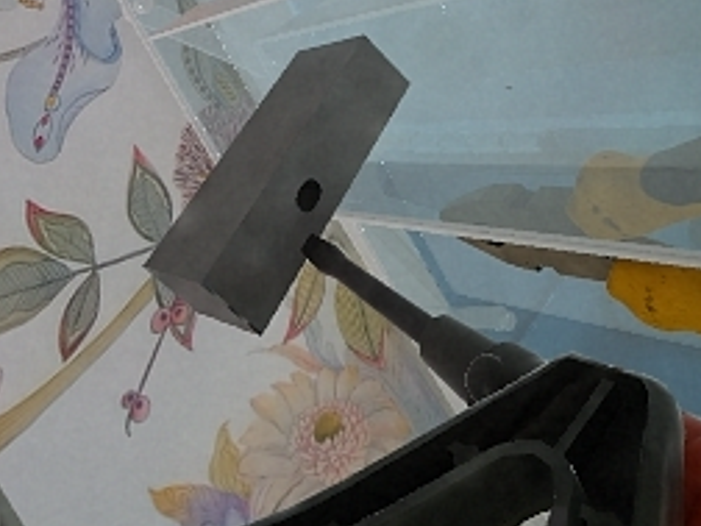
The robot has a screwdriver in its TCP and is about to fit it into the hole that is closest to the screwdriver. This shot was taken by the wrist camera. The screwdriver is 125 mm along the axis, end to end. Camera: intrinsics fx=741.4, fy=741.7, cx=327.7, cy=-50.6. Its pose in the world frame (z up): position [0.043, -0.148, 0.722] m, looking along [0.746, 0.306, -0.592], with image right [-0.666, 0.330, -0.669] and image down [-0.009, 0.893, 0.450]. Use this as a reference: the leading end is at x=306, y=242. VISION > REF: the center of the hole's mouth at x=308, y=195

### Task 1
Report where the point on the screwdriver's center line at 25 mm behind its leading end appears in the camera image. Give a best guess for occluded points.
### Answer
x=363, y=284
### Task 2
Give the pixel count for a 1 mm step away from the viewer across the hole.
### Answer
4.0
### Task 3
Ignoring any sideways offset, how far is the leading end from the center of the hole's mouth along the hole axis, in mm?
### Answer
2.1 mm
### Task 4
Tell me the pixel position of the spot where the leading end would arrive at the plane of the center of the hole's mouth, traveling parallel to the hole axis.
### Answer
x=301, y=241
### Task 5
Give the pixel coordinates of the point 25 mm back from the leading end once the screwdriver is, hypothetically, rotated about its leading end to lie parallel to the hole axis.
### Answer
x=379, y=253
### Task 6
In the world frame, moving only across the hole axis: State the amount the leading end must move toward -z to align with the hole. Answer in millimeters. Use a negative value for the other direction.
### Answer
6.9
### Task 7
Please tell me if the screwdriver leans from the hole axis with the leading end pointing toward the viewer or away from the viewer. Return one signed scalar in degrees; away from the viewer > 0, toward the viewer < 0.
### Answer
6
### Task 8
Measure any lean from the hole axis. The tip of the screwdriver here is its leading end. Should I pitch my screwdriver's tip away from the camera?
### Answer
No.
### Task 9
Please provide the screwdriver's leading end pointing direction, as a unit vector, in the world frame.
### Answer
[0.96, 0.19, -0.22]
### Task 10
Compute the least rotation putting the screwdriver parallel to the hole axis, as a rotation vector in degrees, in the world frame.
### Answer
[4, -12, 5]
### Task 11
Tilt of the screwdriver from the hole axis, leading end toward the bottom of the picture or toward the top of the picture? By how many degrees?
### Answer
12° up
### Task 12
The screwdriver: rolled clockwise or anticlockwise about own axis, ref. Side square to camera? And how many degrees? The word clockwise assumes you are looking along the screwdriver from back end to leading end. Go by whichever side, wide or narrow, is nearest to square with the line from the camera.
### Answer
Unclear from this view: probably between 12° clockwise and 17° anticlockwise. I'd look again from closer, or from another side.
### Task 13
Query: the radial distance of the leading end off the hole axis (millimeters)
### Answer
9.3
